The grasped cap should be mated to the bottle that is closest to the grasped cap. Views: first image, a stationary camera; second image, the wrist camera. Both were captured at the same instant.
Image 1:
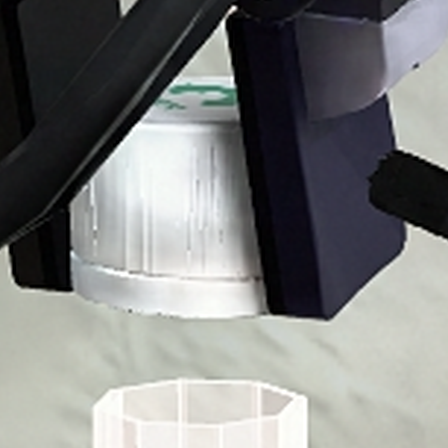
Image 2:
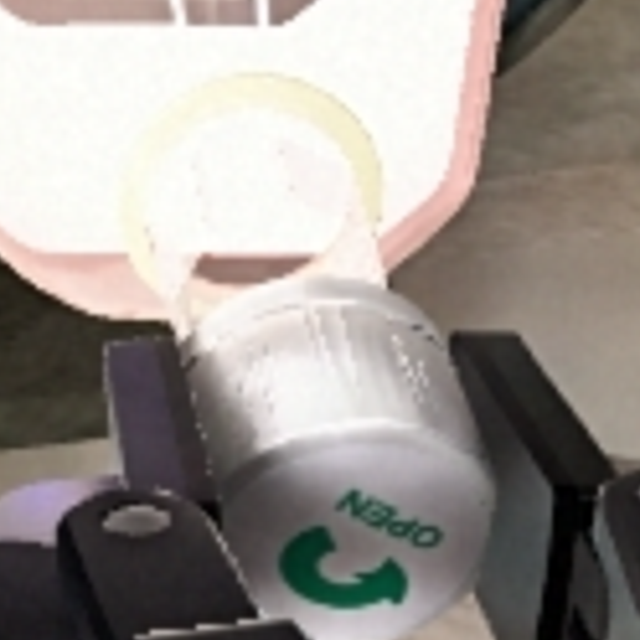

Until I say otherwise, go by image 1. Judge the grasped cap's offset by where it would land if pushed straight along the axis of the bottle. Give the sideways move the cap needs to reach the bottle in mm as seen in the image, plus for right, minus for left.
-1.0 mm
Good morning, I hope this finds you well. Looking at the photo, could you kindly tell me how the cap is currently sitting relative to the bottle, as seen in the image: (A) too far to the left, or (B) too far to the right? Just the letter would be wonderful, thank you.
B
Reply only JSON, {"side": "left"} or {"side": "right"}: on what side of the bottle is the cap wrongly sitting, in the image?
{"side": "right"}
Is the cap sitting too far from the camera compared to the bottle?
Yes
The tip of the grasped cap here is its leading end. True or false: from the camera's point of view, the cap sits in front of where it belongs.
False
